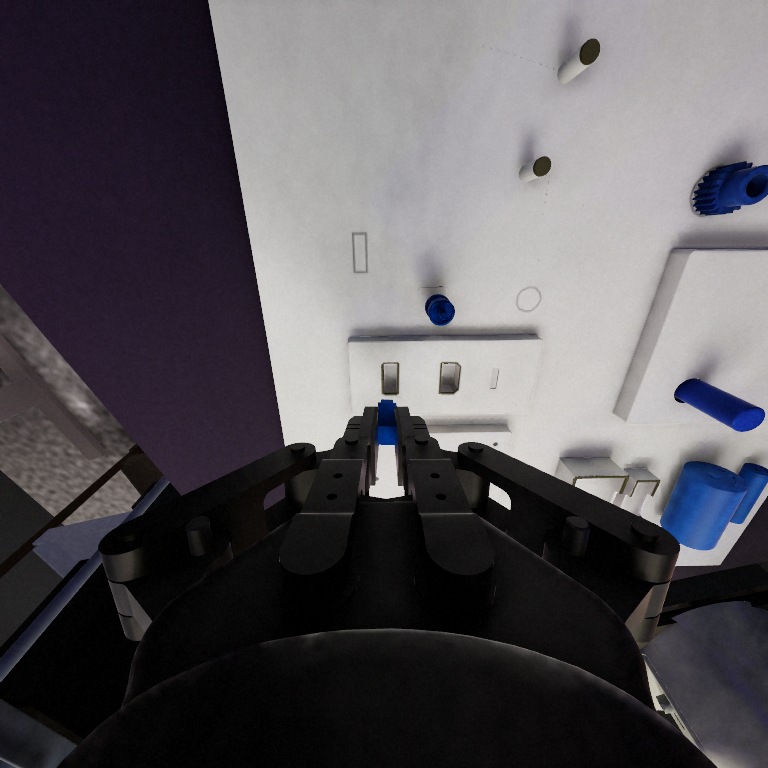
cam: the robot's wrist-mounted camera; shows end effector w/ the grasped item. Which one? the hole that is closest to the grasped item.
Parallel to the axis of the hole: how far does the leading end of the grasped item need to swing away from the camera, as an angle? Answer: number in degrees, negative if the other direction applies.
-9
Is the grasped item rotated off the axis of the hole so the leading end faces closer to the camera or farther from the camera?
farther
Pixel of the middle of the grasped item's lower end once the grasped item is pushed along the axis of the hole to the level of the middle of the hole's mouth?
x=385, y=390
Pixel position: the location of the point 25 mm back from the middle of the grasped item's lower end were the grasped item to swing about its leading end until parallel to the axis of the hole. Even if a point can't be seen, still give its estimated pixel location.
x=388, y=441
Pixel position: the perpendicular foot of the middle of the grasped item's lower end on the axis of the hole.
x=392, y=402
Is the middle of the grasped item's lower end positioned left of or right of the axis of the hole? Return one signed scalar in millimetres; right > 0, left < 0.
-3.4
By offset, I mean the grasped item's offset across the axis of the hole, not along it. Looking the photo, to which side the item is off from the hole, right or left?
Left
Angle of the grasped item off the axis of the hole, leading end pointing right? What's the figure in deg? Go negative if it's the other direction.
0
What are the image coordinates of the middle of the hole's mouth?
x=390, y=379
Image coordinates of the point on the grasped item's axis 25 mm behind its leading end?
x=387, y=434
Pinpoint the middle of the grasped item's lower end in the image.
x=387, y=414
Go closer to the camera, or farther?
Closer.
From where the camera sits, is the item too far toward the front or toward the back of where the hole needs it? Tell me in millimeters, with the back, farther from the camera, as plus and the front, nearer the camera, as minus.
+7.6 mm
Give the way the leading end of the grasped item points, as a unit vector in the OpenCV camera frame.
[0.00, -0.28, 0.96]
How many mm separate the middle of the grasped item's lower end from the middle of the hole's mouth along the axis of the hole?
29.8 mm
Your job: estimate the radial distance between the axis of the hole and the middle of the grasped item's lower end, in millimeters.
8.3 mm
